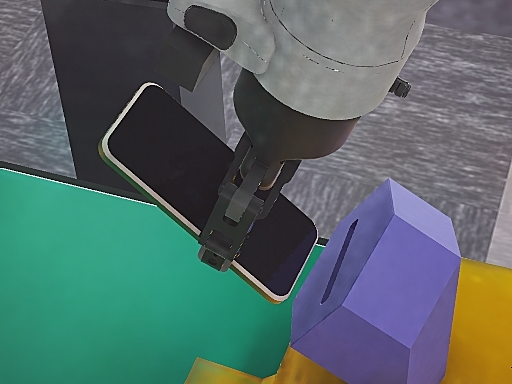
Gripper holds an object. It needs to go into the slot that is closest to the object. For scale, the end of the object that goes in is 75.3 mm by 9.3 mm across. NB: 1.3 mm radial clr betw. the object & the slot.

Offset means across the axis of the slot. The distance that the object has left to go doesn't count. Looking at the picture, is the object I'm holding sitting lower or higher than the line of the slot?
lower

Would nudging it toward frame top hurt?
No

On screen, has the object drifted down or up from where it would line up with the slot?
Down

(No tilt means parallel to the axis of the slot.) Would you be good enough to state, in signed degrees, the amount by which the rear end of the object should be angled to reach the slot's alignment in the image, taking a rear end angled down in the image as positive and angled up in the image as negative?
+8°

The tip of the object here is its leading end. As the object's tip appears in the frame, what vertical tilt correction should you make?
Tip tilted up

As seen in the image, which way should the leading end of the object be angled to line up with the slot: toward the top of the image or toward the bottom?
top

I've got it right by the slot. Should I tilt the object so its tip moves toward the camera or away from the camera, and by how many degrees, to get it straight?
Tip toward the camera, 4°
